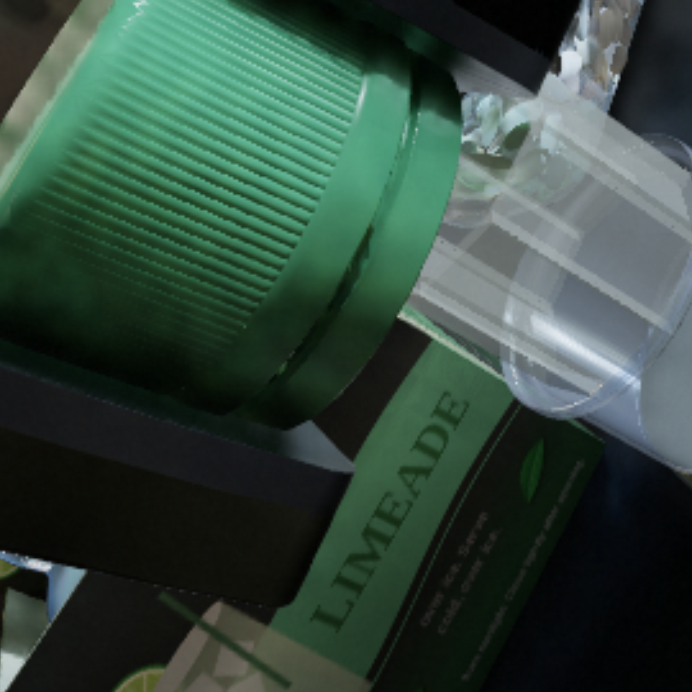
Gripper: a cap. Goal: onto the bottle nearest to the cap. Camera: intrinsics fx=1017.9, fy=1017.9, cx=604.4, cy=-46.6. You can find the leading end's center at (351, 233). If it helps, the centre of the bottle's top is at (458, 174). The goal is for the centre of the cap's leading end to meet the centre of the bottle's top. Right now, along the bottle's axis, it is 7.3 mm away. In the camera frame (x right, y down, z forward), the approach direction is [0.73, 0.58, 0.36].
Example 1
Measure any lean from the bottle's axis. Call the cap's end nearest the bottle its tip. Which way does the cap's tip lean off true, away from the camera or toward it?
Away

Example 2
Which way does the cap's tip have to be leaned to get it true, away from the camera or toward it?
Toward

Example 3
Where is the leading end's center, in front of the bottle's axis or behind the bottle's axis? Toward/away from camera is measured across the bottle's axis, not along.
In front

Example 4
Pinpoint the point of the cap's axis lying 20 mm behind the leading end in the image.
(54, 102)

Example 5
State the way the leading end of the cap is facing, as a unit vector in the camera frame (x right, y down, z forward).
[0.75, 0.50, 0.44]

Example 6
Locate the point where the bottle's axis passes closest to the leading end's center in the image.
(382, 125)

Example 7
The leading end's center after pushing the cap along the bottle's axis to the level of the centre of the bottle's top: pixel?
(437, 283)

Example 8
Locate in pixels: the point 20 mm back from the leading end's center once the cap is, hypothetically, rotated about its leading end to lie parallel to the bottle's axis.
(74, 71)
